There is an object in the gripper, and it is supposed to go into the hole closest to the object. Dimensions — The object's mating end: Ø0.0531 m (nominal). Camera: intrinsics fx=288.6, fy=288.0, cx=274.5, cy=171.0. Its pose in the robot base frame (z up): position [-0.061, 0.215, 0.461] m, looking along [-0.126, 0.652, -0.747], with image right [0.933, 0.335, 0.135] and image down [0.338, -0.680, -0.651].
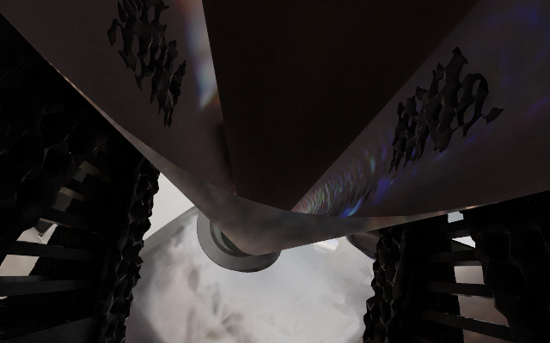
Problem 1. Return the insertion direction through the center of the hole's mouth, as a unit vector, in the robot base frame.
[0.00, 0.41, -0.91]
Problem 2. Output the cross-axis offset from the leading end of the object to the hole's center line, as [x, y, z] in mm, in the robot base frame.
[-15.3, -1.7, -0.8]
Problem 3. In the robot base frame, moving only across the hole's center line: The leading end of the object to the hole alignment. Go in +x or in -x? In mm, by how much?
-x, 15.3 mm
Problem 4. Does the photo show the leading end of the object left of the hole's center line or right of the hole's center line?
Right
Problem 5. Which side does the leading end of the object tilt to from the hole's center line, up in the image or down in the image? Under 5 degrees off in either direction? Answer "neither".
neither
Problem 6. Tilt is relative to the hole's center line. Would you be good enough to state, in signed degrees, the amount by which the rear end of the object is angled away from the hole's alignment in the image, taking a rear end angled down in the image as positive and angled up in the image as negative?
+2°
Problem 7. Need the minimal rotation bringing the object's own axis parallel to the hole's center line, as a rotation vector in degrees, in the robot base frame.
[1, -6, -3]
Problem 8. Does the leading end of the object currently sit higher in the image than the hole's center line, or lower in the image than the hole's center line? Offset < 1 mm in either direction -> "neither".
Lower
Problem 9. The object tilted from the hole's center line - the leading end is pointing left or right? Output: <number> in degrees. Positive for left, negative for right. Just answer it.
6
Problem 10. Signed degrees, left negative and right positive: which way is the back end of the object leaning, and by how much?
+6°
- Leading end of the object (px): [257, 226]
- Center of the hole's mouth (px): [242, 222]
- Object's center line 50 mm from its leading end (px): [259, 219]
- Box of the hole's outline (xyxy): [213, 194, 270, 252]
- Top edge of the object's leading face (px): [257, 199]
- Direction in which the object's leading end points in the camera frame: [-0.09, 0.29, 0.95]
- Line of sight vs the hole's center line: 11 degrees
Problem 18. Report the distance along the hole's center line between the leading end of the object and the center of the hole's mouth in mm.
Can't tell exactly from nearly end-on: about 0 to 28 mm. A side view would help.
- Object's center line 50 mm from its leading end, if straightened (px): [252, 218]
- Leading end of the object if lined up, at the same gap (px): [241, 222]
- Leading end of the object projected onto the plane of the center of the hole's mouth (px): [257, 226]
